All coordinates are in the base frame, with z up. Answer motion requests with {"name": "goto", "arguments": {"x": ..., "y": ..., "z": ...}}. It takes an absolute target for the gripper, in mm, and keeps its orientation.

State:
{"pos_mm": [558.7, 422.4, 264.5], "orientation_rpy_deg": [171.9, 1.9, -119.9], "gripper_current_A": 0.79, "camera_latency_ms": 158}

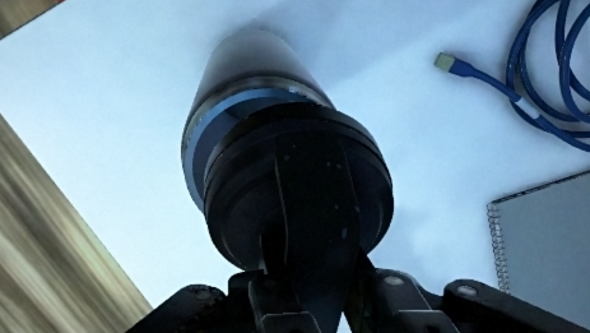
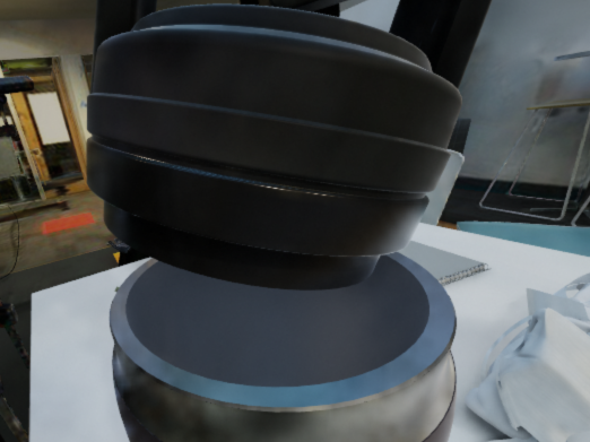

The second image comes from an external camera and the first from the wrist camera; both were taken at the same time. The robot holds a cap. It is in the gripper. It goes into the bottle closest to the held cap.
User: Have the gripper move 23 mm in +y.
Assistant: {"name": "goto", "arguments": {"x": 558.7, "y": 445.4, "z": 264.5}}
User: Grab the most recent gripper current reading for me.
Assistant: 0.79 A
